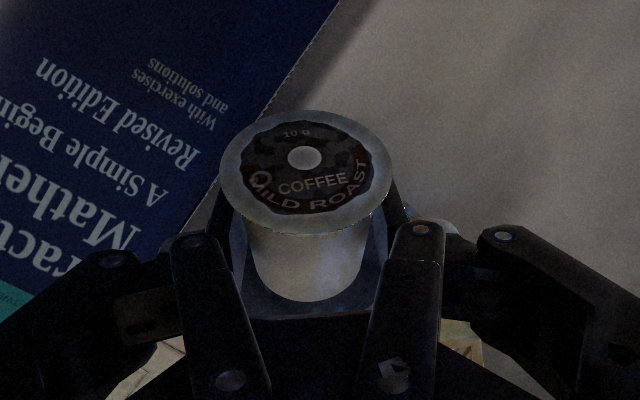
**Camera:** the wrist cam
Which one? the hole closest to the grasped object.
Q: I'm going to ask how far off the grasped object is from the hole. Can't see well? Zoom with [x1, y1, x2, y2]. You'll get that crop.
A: [180, 90, 490, 400]
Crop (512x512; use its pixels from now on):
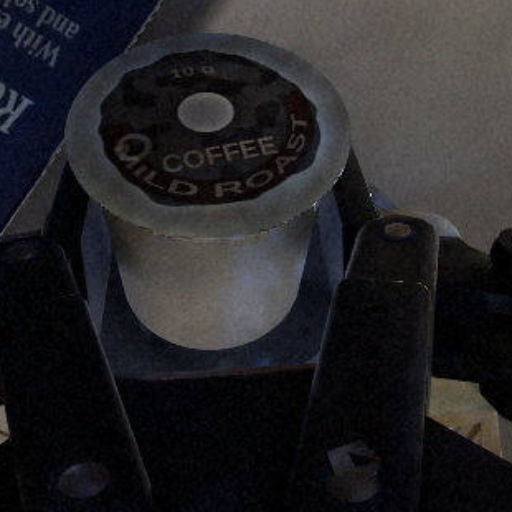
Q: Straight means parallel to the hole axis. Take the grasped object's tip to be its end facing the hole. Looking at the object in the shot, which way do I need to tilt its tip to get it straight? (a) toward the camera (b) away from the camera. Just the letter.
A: b
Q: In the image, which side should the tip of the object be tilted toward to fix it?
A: Right
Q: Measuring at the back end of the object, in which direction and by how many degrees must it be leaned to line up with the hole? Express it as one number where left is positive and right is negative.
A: +4°
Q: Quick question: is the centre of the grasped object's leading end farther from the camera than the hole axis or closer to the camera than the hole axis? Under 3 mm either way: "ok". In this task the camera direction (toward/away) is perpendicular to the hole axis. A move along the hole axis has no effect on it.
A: ok
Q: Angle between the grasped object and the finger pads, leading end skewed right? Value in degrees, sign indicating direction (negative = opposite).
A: -2
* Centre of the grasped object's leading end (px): (211, 276)
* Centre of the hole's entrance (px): (240, 282)
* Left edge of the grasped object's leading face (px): (122, 282)
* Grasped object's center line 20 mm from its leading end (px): (210, 216)
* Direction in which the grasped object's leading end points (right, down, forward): [0.00, 0.66, 0.75]
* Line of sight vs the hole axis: 33°
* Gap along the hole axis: 3.9 mm
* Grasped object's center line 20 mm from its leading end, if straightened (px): (204, 219)
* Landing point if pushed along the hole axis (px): (212, 286)
